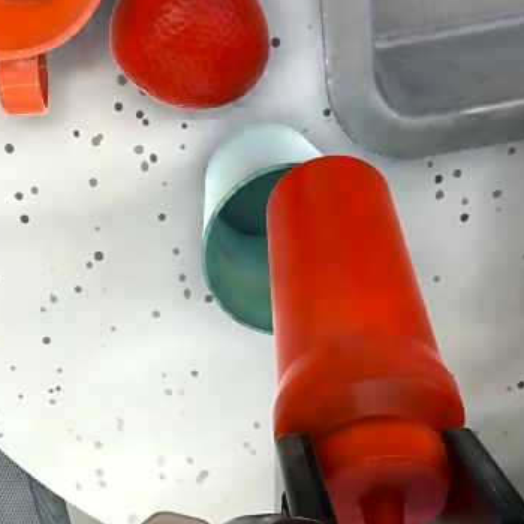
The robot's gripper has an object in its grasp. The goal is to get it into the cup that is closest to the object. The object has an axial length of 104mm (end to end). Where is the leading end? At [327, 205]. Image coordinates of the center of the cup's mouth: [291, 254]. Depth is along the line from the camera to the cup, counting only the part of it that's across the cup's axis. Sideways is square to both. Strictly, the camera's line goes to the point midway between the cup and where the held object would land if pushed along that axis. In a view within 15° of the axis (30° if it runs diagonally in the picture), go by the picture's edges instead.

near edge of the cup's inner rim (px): [254, 179]
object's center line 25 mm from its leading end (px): [339, 271]
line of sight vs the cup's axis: 22.6°
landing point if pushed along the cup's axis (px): [323, 199]
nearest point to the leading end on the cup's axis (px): [294, 262]
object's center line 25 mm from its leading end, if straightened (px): [347, 240]
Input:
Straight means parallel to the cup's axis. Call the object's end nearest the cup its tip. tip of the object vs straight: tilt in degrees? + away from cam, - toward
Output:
-15.7°
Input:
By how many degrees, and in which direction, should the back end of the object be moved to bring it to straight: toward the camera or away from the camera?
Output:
15.7°, toward the camera
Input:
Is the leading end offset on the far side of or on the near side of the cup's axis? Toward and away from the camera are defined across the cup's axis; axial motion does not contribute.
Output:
near side
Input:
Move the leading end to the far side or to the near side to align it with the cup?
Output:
far side
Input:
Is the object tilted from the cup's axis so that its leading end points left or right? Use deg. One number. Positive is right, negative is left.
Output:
10.5
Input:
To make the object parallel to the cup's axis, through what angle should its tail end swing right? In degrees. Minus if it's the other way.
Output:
10.5
